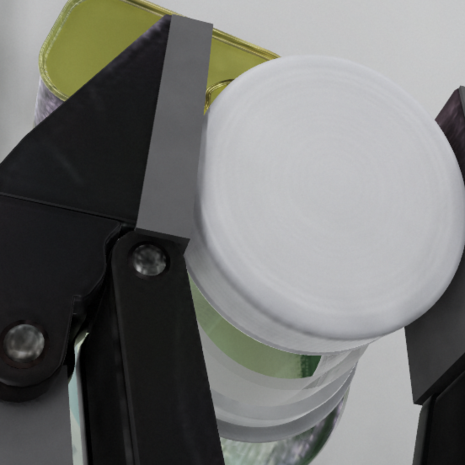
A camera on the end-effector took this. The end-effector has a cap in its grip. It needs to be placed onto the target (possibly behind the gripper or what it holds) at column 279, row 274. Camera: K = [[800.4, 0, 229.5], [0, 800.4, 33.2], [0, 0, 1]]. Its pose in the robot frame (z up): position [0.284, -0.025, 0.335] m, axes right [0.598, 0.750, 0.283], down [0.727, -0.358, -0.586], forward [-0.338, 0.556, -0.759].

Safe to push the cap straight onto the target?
No. Swing the cap's tail end 2.3° right and 8.5° toward the top of the picture, pivoting on its leading end. Shift the cap 2.4 mm right and 2.4 mm toward the bottom of the picture. Then push it straight on.

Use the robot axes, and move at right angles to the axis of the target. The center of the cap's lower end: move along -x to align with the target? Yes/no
no

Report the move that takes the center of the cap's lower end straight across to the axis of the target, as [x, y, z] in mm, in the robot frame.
[3.4, 0.4, 0.0]

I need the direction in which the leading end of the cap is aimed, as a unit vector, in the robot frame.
[-0.09, 0.12, -0.99]

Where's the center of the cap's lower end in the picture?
[306, 208]

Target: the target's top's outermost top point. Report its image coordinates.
[275, 175]

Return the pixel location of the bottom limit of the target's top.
[283, 391]

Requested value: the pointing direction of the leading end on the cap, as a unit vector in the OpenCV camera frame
[-0.24, 0.47, 0.85]

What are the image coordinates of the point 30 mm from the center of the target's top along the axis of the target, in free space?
[354, 192]

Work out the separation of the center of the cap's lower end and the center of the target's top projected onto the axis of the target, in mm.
18.9 mm

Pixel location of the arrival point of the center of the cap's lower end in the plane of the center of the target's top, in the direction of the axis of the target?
[264, 257]

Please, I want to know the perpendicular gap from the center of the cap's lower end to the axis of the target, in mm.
3.4 mm
